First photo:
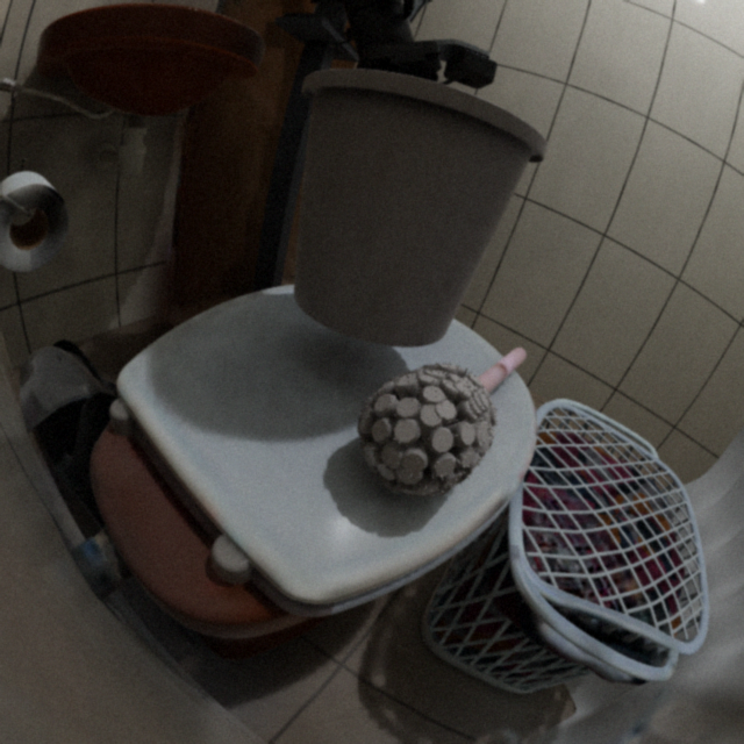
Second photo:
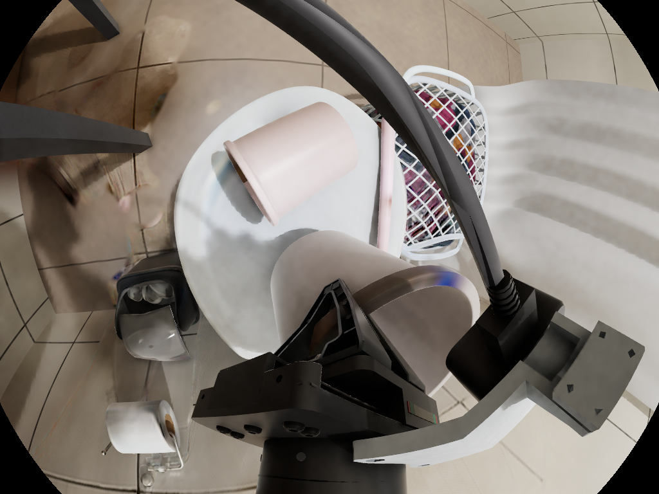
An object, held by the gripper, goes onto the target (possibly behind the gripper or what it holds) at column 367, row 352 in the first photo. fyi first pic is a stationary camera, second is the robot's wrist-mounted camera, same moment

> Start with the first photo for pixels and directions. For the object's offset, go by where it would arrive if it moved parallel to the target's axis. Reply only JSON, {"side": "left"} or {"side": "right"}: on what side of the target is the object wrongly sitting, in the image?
{"side": "left"}

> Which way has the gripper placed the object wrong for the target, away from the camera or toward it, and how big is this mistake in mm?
Toward the camera, 18.1 mm.
